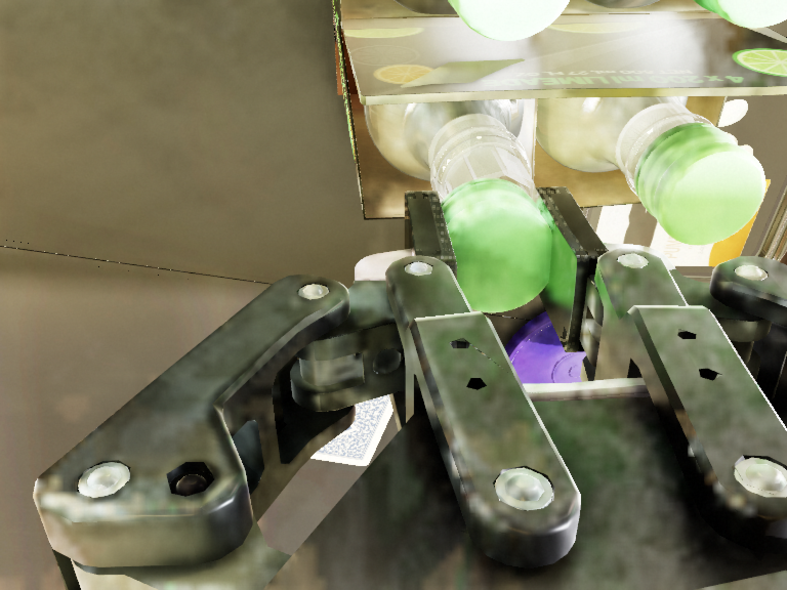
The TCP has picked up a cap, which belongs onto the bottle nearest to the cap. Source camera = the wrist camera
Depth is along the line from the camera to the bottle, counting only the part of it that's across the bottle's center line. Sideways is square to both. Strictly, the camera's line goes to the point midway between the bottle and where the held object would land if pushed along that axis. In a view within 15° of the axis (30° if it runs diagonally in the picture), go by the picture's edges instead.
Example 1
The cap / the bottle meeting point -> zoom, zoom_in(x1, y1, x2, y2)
zoom_in(380, 100, 590, 310)
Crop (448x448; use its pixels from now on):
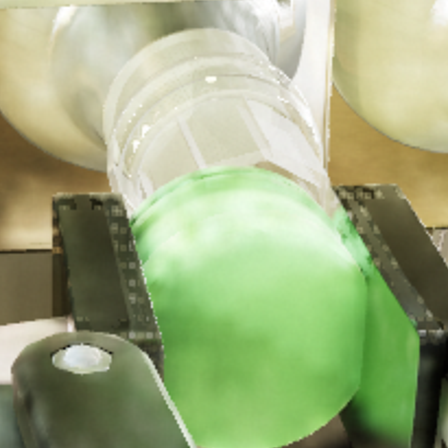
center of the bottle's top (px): [250, 233]
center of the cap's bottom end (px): [222, 274]
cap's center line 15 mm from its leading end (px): [248, 335]
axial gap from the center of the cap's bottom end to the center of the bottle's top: 2.8 mm
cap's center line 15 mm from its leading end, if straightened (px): [254, 348]
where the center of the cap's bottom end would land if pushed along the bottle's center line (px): [217, 261]

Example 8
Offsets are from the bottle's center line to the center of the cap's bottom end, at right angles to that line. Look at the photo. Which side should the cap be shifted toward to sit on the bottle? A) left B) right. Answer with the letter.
B

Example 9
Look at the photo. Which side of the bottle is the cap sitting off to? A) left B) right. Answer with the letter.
A

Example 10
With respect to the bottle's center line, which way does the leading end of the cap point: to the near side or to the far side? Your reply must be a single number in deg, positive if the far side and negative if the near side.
6.4

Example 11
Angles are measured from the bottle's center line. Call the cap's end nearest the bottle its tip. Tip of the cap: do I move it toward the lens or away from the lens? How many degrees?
Toward the lens, 6.4°

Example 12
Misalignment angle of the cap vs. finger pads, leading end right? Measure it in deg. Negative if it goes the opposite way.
-0.2

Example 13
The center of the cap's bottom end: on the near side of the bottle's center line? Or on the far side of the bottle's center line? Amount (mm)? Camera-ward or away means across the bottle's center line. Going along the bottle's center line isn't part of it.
far side, 1.5 mm
